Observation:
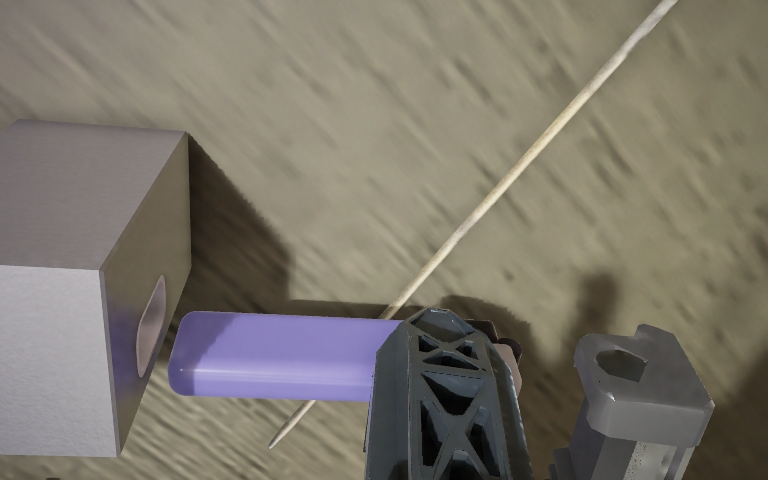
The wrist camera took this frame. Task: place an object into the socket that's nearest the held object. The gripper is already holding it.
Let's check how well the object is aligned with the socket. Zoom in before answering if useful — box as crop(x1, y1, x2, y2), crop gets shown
crop(50, 150, 380, 480)
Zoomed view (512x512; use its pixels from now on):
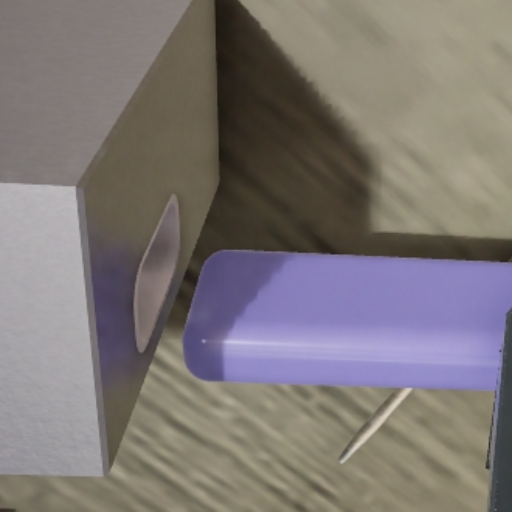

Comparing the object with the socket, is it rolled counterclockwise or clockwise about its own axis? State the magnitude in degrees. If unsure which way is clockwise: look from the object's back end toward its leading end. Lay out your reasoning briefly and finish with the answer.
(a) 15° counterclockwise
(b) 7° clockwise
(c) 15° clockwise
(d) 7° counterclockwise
Across its leading end, its midline runs from (190, 289) to (194, 334)
Matched to the socket, that would run from (191, 286) to (193, 336)
So it's rolled about 7° counterclockwise
Answer: d

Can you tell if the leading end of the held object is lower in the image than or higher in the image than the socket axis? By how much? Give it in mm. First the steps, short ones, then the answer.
Leading end at (192, 312), socket at (158, 269)
Gap along the axis ≈ 2.7 mm
Pushed straight in, it lands at (174, 311)
Its miss has a component of 41.1 px toward the bottom of the picture
Scale that way ≈ 7.0 px/mm
Offset = 41.1 / 7.0 = 5.9 mm
Answer: lower, 5.9 mm

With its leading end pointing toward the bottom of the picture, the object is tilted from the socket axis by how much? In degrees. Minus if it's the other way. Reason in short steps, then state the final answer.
Leading end at (192, 312)
30 mm back along its center line: (392, 320)
If it were straight, that would be at (392, 320)
The difference has a component of 0.2 px toward the top of the picture
At about 6.6 px/mm, that's 0.2 / 6.6 = 0.0 mm
Its back end leans asin(0.0 / 30) = 0° that way
Answer: 0

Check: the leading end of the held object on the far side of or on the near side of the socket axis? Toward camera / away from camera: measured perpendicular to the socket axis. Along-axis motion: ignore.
far side

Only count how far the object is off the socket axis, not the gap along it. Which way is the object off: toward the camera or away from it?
Away from the camera, 13.0 mm.

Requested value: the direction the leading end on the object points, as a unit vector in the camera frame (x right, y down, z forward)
[-0.99, -0.06, -0.11]

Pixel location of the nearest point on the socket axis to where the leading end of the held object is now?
(178, 270)
